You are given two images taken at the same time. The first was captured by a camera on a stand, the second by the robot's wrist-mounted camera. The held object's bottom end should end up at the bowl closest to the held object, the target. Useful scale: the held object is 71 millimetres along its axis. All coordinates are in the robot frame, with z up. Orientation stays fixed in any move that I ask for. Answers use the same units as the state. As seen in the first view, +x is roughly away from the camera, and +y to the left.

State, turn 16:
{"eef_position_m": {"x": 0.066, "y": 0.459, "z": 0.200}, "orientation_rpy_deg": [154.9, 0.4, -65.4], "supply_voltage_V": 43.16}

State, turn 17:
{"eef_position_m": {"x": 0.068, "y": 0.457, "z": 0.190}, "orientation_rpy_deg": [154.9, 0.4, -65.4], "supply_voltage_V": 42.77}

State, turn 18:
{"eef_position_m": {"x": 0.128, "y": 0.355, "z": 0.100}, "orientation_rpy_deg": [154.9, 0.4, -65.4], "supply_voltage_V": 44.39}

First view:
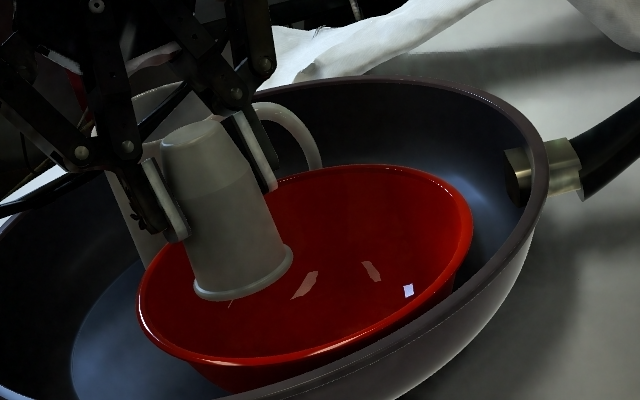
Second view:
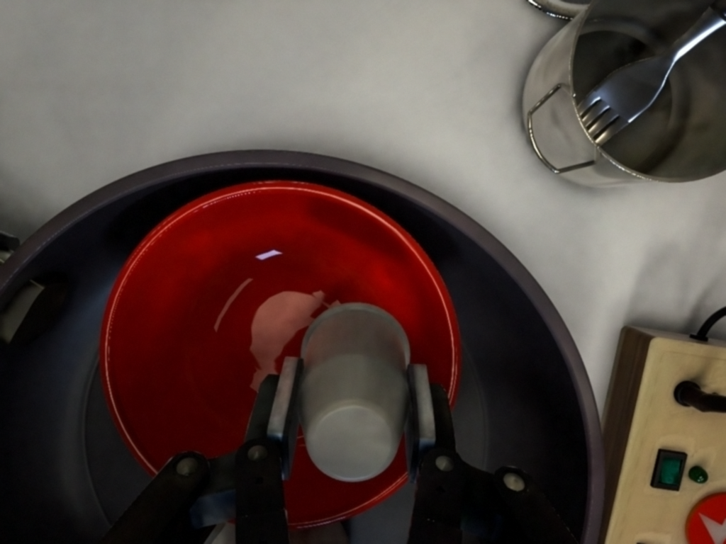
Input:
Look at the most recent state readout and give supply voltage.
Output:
44.39 V
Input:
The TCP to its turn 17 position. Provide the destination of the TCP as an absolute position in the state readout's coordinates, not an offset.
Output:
{"x": 0.068, "y": 0.457, "z": 0.190}
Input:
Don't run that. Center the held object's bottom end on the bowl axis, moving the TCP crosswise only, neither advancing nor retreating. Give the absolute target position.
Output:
{"x": 0.150, "y": 0.329, "z": 0.100}
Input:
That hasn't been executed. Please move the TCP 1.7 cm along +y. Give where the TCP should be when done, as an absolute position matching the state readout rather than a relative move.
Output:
{"x": 0.128, "y": 0.372, "z": 0.100}
